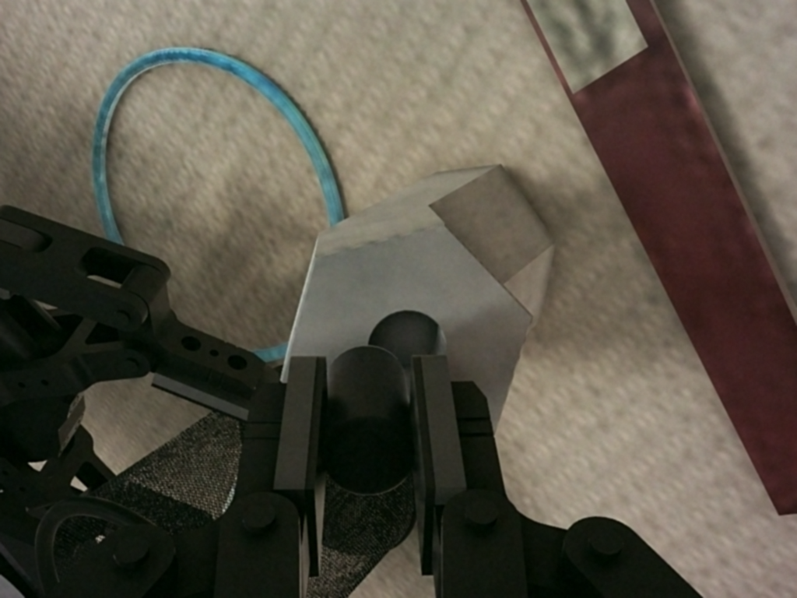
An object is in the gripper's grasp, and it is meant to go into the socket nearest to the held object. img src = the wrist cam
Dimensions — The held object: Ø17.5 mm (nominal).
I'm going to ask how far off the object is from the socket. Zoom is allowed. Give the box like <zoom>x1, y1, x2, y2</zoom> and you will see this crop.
<zoom>200, 250, 490, 540</zoom>
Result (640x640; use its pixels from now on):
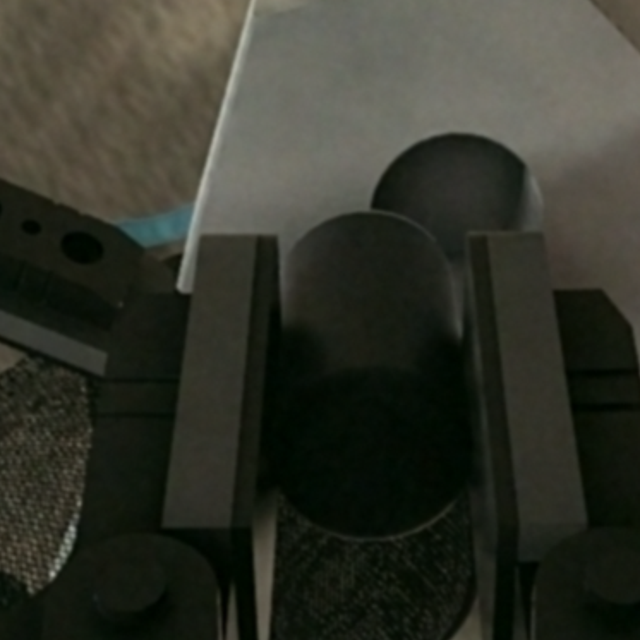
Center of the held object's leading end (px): (365, 282)
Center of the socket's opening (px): (456, 218)
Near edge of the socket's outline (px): (441, 134)
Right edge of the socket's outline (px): (542, 201)
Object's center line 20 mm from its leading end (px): (370, 390)
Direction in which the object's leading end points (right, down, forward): [-0.05, -0.41, 0.91]
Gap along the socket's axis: 10.1 mm
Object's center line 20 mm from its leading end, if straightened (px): (371, 346)
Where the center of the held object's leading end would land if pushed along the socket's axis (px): (362, 254)

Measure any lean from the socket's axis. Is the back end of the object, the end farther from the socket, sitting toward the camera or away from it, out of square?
Away from it

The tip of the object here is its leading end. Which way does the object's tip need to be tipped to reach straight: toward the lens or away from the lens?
Away from the lens, by 12°.

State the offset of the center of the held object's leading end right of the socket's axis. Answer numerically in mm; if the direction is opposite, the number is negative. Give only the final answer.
-10.4

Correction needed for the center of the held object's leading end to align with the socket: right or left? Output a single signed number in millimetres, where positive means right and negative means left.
10.4

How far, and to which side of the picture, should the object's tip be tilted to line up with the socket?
3° to the left

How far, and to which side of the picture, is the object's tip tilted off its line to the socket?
3° to the right

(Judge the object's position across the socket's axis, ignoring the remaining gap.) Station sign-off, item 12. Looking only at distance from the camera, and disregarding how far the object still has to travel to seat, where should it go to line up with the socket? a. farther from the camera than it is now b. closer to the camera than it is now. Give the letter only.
b
